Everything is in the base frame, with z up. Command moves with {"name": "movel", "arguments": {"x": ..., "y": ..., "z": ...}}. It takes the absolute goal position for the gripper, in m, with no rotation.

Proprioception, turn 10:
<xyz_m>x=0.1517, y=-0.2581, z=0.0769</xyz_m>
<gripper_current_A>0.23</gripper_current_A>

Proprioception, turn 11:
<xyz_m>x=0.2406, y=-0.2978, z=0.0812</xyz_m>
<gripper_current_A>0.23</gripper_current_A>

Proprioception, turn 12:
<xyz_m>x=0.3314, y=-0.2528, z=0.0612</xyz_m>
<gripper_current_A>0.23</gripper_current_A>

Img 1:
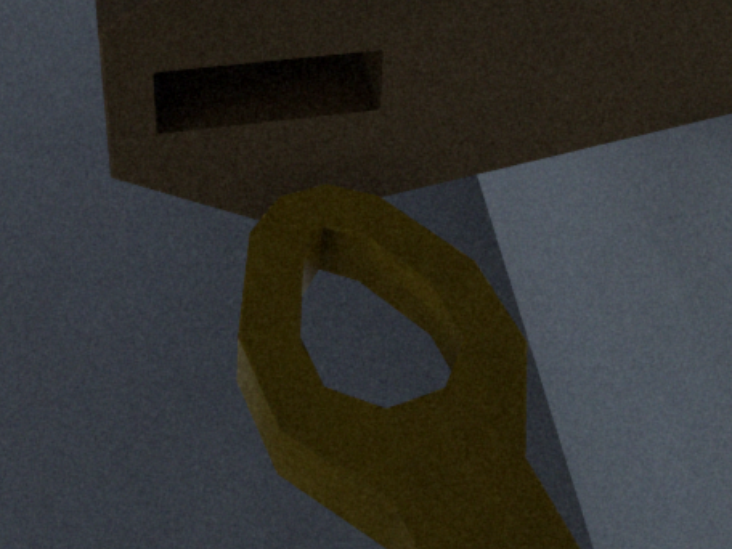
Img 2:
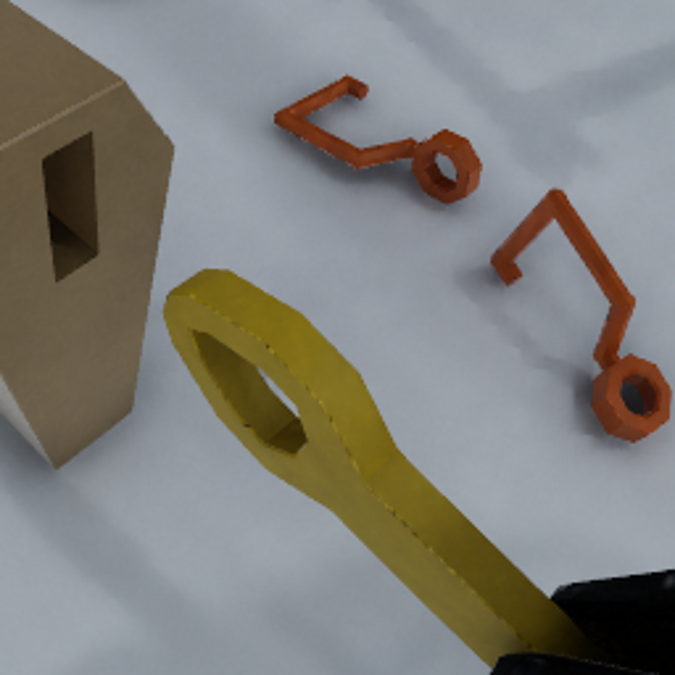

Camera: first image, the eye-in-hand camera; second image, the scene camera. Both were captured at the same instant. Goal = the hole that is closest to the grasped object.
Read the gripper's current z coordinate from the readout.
0.0612 m
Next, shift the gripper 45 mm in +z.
{"name": "movel", "arguments": {"x": 0.3314, "y": -0.2528, "z": 0.1062}}
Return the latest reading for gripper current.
0.23 A
